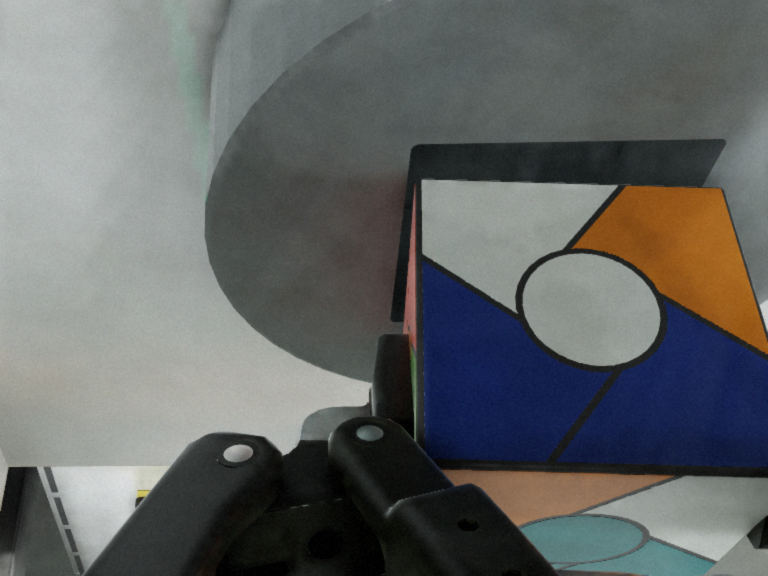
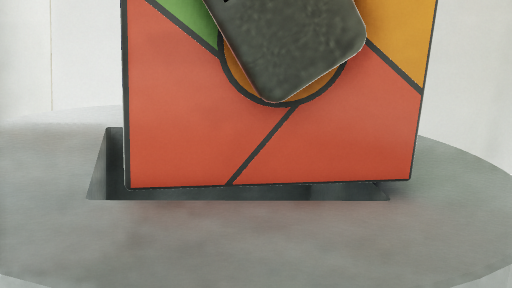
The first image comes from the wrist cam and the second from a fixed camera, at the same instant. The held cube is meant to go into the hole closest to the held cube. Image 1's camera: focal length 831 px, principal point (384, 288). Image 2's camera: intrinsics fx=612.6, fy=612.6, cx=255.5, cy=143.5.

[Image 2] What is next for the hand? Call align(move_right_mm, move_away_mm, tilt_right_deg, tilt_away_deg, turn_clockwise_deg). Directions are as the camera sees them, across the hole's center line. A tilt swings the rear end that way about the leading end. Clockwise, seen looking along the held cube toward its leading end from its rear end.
align(-4.9, -1.9, 1, 6, 2)
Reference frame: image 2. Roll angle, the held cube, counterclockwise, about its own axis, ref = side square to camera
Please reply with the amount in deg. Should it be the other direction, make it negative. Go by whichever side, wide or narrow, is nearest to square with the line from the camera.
11.6
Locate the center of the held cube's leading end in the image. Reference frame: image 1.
(543, 274)
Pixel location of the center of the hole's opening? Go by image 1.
(538, 241)
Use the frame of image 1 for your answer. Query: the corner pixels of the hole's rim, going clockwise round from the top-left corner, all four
(411, 144), (728, 138), (631, 313), (389, 322)
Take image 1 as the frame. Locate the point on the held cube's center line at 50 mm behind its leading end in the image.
(570, 500)
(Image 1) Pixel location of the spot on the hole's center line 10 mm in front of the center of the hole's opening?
(547, 280)
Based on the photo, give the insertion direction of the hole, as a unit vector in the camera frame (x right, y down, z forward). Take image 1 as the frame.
[-0.08, -0.82, 0.56]
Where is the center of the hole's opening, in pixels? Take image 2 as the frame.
(226, 157)
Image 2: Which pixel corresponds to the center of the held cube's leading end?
(248, 137)
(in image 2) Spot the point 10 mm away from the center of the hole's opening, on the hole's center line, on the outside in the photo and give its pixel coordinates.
(228, 116)
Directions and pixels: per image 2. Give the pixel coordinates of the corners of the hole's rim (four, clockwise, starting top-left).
(106, 126), (315, 131), (392, 200), (84, 200)
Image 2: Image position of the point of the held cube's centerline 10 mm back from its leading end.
(250, 96)
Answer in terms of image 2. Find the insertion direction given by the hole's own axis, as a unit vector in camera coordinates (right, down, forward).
[-0.06, 0.97, 0.25]
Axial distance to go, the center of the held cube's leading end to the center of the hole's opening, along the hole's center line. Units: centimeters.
0.5 cm
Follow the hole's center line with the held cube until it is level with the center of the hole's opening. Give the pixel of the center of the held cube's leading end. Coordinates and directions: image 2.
(247, 157)
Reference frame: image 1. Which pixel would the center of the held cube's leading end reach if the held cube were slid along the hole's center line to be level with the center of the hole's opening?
(538, 256)
